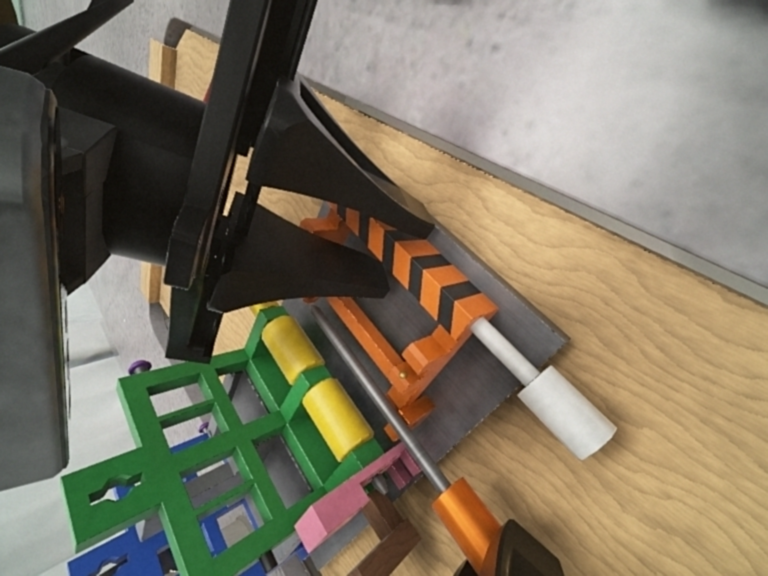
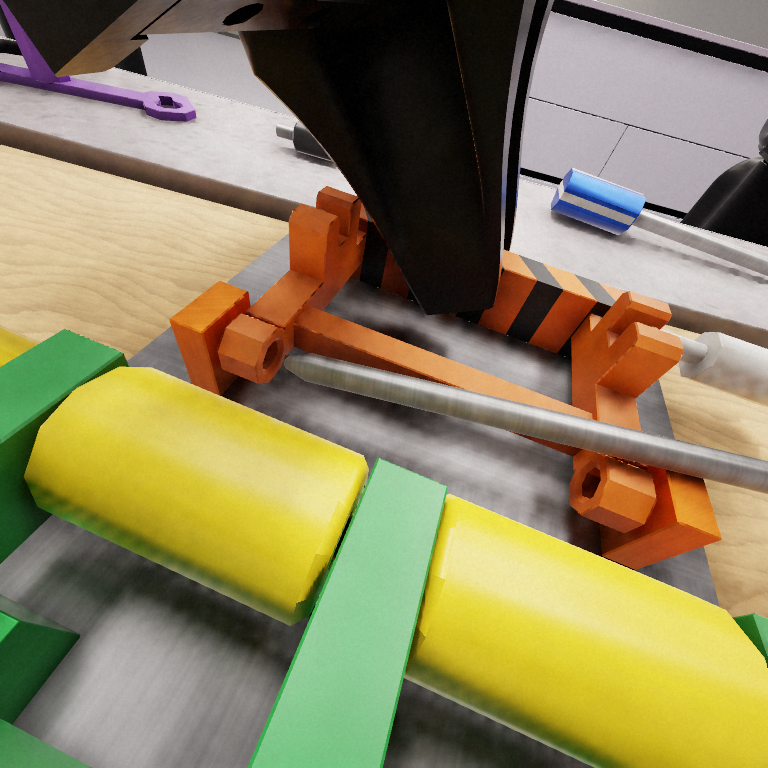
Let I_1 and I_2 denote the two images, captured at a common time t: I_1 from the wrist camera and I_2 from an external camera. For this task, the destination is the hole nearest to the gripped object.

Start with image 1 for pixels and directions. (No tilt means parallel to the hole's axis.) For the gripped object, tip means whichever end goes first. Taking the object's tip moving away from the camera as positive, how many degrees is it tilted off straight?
8°
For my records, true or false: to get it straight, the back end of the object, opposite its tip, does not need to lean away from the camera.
False
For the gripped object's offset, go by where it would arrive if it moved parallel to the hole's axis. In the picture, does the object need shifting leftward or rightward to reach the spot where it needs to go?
It needs shifting rightward.
